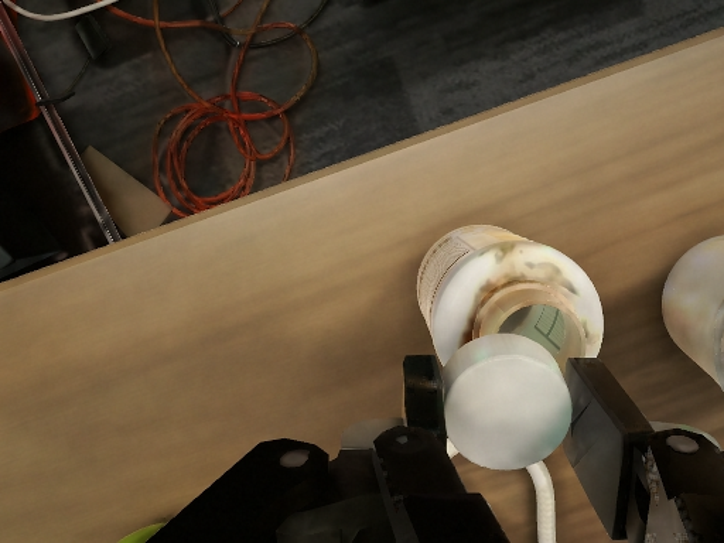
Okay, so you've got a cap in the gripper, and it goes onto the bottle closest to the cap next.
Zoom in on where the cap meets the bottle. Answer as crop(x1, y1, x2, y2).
crop(310, 213, 640, 543)
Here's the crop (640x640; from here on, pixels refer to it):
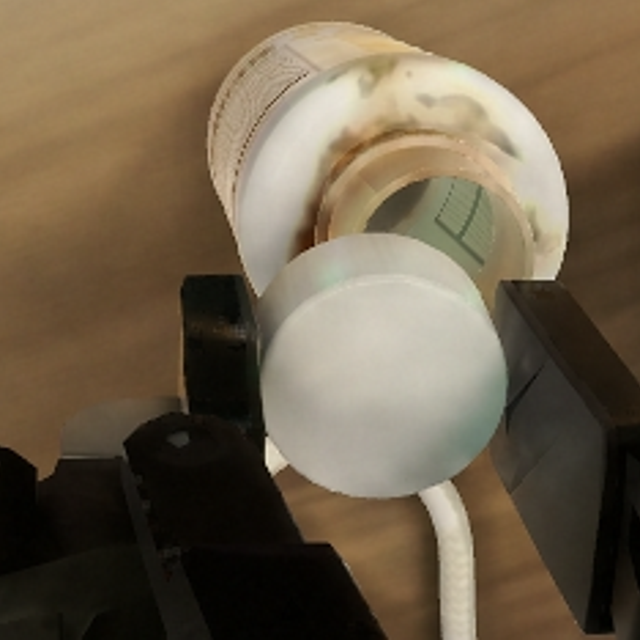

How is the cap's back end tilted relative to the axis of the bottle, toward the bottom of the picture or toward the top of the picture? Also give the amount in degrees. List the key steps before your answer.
Leading end at (367, 343)
10 mm back along its center line: (381, 385)
If it were straight, that would be at (383, 370)
The difference has a component of 15.6 px toward the bottom of the picture
At about 9.15 px/mm, that's 15.6 / 9.15 = 1.7 mm
Its back end leans asin(1.7 / 10) = 10° that way, so its leading end points toward the top of the picture
So: 10 degrees down

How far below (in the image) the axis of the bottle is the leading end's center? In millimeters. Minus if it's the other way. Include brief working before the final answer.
Leading end at (367, 343), bottle at (441, 259)
Gap along the axis ≈ 3.2 mm
Pushed straight on, it lands at (363, 335)
Its miss has a component of 76.5 px toward the bottom of the picture
Scale that way ≈ 8.56 px/mm
Offset = 76.5 / 8.56 = 8.9 mm
So: 8.9

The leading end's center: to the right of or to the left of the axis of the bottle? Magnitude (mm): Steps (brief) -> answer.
Leading end at (367, 343), bottle at (441, 259)
Gap along the axis ≈ 3.2 mm
Pushed straight on, it lands at (363, 335)
Its miss has a component of 76.6 px to the left
Scale that way ≈ 8.76 px/mm
Offset = 76.6 / 8.76 = 8.7 mm
So: 8.7 mm left

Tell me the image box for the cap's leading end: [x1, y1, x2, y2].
[247, 231, 488, 450]
